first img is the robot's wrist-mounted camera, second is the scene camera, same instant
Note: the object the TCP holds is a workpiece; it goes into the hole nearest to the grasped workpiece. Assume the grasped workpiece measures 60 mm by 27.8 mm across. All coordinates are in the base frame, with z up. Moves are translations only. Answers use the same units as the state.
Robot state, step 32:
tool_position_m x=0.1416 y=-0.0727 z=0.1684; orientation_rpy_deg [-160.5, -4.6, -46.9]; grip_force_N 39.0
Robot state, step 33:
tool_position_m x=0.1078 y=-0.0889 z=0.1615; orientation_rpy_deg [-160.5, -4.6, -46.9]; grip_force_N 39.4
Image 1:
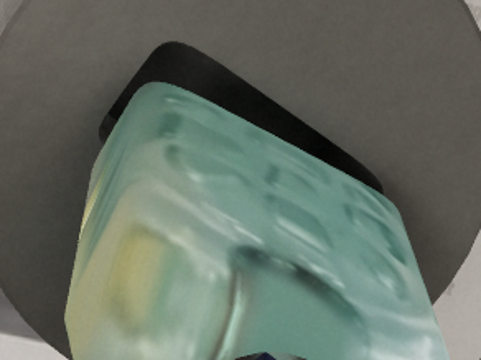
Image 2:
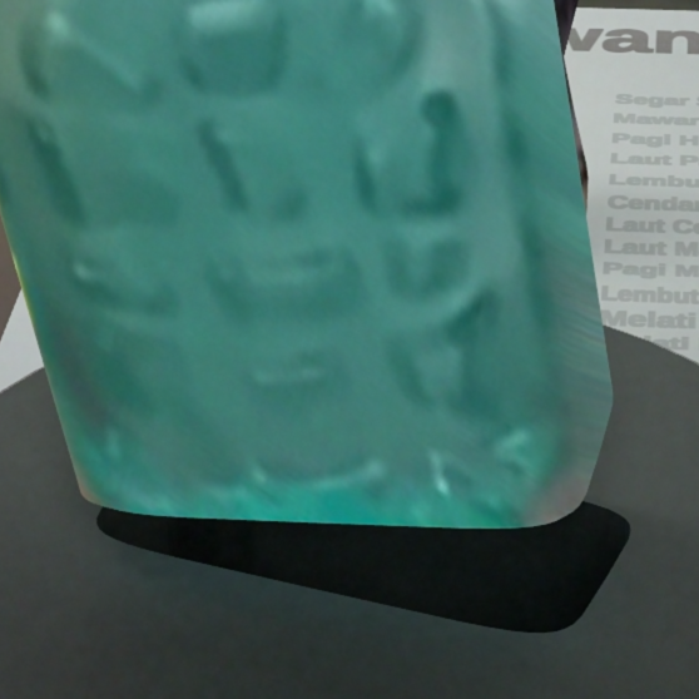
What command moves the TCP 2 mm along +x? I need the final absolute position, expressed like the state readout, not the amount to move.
x=0.1098 y=-0.0889 z=0.1615

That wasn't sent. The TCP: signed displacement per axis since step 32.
x=-0.0338 y=-0.0162 z=-0.0069

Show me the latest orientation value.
[-160.5, -4.6, -46.9]
